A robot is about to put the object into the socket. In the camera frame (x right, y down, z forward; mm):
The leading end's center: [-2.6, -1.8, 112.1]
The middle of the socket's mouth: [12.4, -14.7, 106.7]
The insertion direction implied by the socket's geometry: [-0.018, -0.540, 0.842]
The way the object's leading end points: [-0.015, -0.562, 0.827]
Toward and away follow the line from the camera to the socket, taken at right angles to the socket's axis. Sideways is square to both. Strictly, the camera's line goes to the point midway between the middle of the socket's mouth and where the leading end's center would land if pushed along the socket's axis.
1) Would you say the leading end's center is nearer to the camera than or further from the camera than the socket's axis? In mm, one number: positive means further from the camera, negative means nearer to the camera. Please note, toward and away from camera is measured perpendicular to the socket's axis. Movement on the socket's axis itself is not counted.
+12
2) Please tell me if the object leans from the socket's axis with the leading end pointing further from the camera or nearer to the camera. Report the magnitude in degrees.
nearer, 1.5°
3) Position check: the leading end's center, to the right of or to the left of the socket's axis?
left
